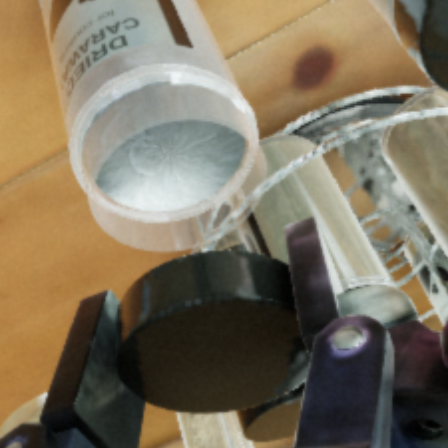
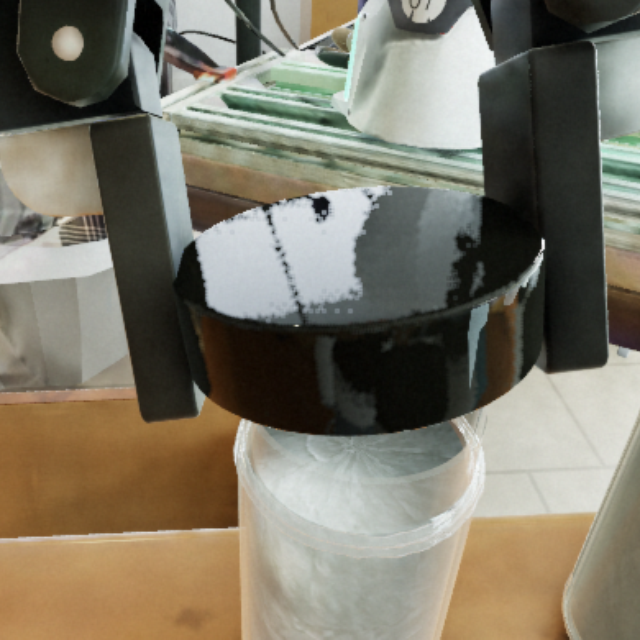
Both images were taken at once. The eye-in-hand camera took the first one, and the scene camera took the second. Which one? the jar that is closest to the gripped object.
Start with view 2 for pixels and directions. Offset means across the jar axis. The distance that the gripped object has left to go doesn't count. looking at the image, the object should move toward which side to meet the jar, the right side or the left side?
the right side
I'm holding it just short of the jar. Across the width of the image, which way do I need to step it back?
To the right.
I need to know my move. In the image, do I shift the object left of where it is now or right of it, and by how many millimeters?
Right of it, 1.9 mm
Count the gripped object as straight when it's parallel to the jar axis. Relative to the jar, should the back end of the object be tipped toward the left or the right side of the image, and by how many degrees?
Toward the right side, 9.2 degrees
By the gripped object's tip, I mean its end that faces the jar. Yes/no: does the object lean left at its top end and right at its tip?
yes
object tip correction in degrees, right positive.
-9.2
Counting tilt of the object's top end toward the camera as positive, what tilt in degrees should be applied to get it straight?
6.6°
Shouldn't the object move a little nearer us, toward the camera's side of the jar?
No
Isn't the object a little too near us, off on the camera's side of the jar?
Yes
